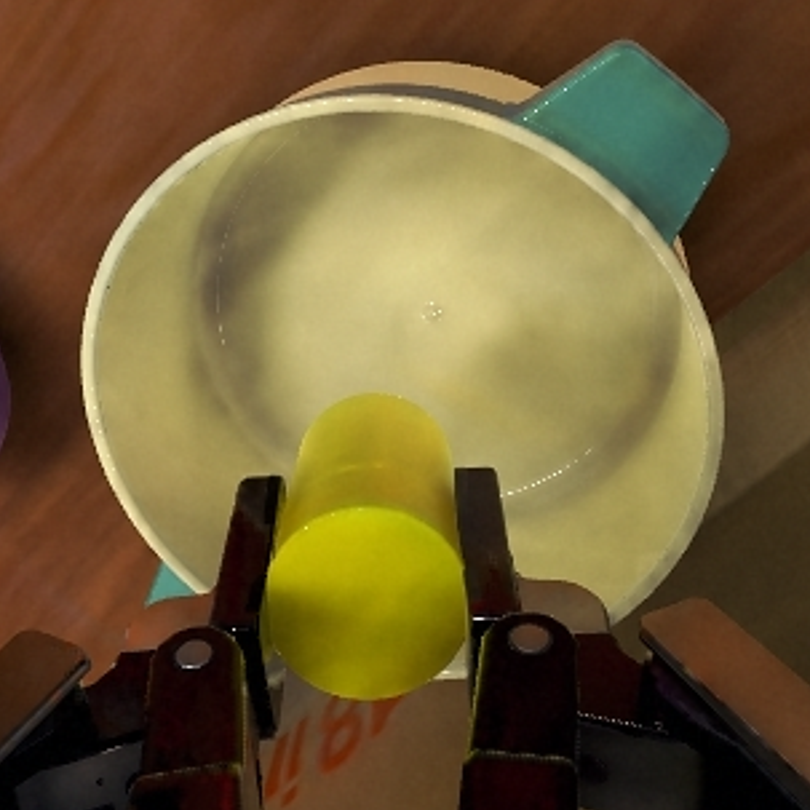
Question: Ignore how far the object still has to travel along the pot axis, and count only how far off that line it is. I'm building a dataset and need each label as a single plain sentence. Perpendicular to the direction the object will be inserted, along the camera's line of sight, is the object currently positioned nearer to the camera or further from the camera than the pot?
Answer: It is positioned further from the camera.
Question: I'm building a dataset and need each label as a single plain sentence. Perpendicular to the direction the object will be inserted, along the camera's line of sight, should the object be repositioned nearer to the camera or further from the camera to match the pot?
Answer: It should be repositioned nearer to the camera.
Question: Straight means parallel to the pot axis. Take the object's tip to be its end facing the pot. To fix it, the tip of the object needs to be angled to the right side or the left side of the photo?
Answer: It needs to be angled to the right side.
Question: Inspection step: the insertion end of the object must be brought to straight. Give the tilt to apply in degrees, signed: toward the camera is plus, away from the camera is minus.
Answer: 14°
